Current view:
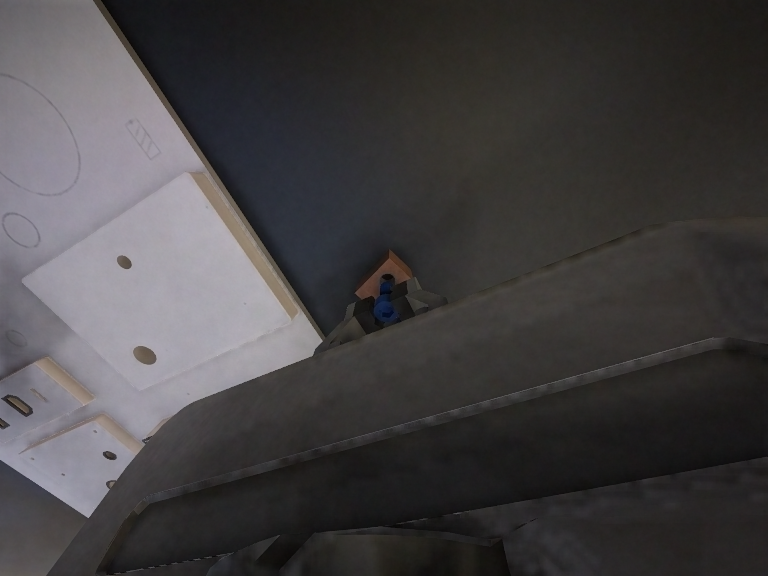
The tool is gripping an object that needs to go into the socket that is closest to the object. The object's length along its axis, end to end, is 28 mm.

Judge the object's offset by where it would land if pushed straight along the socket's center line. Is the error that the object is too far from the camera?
Yes
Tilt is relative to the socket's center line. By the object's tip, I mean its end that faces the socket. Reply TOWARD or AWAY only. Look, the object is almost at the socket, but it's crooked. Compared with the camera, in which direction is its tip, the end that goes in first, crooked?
TOWARD
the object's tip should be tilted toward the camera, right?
no
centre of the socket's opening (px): (387, 281)
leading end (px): (386, 287)
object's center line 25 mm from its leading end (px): (385, 309)
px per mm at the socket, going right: 1.6
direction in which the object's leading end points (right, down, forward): [0.04, -0.46, 0.89]
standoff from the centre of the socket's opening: 1.7 mm
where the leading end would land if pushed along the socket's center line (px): (386, 286)
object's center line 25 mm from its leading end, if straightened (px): (386, 304)
